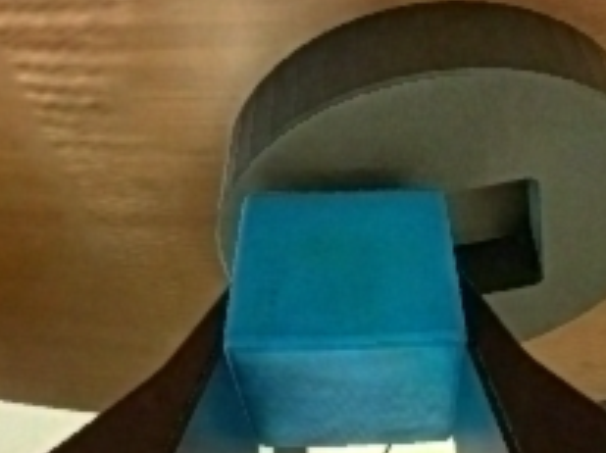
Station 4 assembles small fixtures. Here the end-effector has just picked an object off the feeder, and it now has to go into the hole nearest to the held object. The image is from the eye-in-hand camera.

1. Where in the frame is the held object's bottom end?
[347, 252]
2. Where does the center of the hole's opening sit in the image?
[449, 252]
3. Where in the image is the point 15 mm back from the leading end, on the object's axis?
[348, 325]
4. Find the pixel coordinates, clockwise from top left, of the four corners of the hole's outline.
[337, 211], [539, 175], [543, 283], [375, 312]
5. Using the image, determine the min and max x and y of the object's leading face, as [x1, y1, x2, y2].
[243, 183, 443, 307]
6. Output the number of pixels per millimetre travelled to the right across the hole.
5.4
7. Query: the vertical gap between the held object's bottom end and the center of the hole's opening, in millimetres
9.0 mm
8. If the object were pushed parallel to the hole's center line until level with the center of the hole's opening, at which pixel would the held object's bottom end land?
[346, 210]
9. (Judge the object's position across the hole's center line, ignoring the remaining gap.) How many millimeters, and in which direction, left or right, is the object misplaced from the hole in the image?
17.5 mm, left
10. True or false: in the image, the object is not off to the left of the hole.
False
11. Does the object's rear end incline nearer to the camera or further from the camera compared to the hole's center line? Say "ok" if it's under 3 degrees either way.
Nearer
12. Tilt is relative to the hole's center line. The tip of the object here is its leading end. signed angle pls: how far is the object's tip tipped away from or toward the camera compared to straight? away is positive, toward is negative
+5.4°
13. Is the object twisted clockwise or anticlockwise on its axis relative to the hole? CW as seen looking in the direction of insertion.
Clockwise
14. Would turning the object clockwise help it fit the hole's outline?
No.
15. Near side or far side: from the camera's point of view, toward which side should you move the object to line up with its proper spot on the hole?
Far side
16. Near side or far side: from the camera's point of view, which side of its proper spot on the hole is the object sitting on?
Near side
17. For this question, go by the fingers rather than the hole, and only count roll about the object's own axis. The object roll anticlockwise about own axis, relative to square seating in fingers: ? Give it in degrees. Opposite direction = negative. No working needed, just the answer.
-1.4
